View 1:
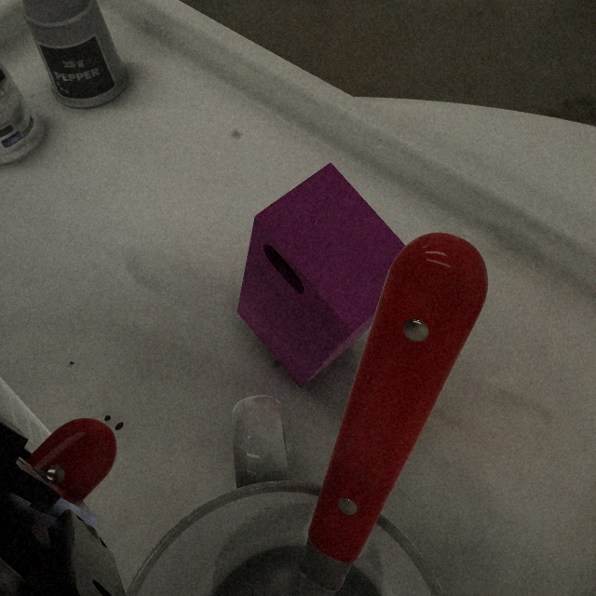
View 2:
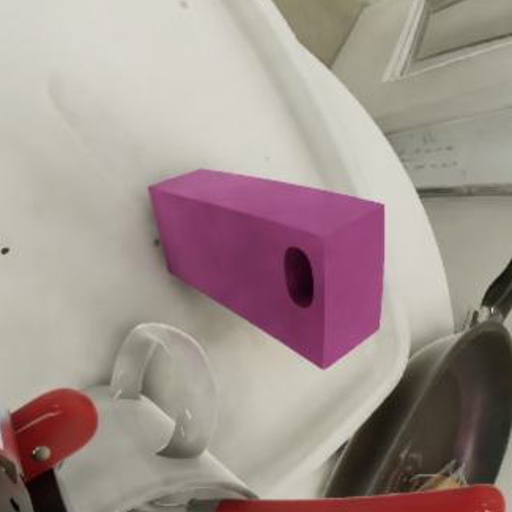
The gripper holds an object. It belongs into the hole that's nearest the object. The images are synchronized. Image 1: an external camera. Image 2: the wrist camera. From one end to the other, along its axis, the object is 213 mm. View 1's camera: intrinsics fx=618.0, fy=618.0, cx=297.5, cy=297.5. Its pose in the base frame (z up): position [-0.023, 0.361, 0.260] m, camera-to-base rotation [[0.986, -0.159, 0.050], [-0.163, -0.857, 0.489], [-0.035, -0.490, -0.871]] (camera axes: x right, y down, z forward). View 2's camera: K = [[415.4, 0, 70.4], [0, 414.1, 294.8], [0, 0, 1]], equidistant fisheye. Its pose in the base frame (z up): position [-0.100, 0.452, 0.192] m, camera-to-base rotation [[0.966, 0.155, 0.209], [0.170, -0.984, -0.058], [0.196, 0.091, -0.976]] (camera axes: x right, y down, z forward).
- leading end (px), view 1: (108, 426)
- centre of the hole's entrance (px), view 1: (283, 268)
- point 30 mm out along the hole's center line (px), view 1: (204, 328)
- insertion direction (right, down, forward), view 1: [0.75, -0.59, 0.30]
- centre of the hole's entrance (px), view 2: (298, 278)
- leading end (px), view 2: (93, 402)
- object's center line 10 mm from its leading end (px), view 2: (58, 424)
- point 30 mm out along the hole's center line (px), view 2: (217, 321)
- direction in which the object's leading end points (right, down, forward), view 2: [0.84, -0.53, 0.13]
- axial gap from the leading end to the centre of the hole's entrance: 67.1 mm
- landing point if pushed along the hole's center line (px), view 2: (300, 295)
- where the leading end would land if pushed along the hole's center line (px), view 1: (295, 282)

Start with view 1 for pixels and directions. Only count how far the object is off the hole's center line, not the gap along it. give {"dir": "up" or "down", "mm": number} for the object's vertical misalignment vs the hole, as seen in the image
{"dir": "down", "mm": 5.5}

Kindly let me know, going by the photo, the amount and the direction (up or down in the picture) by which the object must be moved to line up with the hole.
Up, 5.5 mm

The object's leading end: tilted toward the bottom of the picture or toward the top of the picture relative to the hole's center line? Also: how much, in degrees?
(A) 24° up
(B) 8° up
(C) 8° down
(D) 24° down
B

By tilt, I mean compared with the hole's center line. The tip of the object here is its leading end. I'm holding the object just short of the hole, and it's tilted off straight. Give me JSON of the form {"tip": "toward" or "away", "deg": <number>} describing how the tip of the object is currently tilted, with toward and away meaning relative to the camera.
{"tip": "away", "deg": 5}

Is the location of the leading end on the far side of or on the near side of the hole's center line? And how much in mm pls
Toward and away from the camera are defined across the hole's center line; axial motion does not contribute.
near side, 1.4 mm

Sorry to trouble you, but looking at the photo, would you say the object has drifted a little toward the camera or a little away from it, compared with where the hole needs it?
toward
